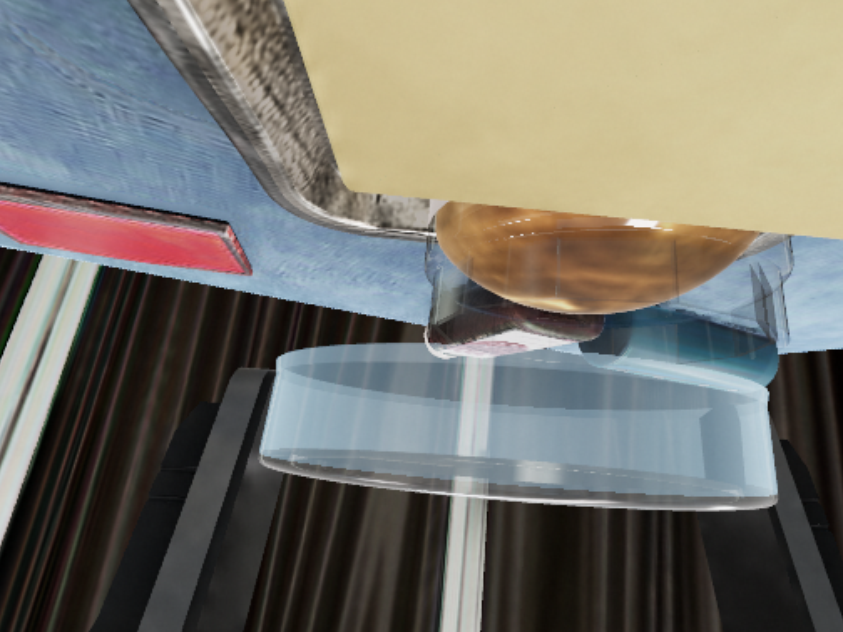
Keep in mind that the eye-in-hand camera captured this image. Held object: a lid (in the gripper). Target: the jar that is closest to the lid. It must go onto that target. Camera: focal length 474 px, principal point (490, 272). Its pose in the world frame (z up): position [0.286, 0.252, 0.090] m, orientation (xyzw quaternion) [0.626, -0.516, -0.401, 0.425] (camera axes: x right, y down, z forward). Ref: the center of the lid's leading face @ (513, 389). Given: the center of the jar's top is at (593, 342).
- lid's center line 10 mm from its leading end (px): (510, 445)
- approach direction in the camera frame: [0.06, -0.95, 0.32]
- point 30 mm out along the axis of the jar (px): (594, 479)
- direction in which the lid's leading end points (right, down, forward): [0.07, -0.94, 0.34]
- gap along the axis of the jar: 14 mm
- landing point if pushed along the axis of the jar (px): (517, 318)
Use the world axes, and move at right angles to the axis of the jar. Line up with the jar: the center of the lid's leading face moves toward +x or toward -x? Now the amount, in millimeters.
17 mm -x
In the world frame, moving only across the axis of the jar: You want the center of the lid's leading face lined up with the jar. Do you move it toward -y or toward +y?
-y
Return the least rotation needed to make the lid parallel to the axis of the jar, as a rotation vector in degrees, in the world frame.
[1, -1, 0]
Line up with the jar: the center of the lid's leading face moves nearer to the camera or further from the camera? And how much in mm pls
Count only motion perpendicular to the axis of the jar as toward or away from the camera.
23 mm further
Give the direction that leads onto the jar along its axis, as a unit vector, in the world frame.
[0.00, 0.00, -1.00]
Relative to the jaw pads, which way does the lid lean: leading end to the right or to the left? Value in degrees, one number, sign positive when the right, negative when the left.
0.8
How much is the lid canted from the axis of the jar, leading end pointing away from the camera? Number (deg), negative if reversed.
1.2
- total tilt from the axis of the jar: 1.2°
